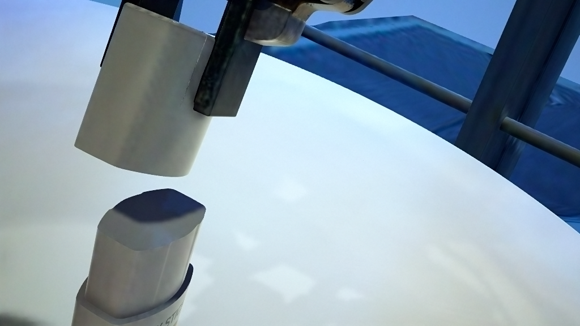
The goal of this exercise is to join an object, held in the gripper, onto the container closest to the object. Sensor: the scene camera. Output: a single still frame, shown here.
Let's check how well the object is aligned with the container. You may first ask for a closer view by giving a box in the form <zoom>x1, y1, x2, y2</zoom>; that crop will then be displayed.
<zoom>0, 0, 320, 320</zoom>
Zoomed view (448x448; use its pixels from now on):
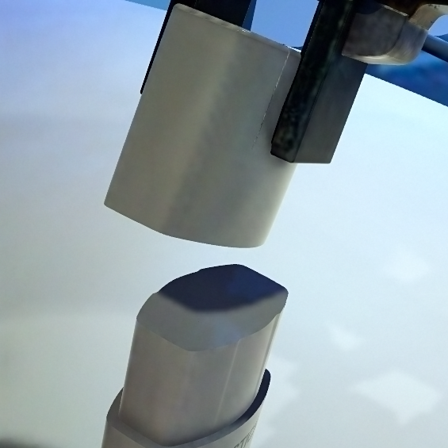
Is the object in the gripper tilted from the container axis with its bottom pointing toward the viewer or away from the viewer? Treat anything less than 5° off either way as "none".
Toward
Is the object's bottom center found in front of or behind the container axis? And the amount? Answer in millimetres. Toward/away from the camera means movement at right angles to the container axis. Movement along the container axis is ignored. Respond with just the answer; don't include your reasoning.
Behind, 6.0 mm
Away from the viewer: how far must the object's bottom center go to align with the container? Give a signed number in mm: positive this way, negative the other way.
-6.0
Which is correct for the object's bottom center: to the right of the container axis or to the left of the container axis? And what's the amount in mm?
Left, 10.1 mm
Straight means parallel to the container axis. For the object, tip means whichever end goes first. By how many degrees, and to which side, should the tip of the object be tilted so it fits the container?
7° to the right
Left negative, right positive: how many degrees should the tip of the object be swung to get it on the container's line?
7°
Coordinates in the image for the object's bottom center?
x=191, y=222
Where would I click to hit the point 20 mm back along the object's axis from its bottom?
x=222, y=141
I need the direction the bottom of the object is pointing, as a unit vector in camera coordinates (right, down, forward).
[-0.38, 0.92, 0.10]
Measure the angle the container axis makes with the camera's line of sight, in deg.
58°
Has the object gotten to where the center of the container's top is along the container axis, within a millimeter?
No
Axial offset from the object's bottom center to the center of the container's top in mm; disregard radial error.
15.9 mm
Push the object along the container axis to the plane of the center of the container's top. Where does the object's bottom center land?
x=178, y=280
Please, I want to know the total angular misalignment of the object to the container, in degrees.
19°
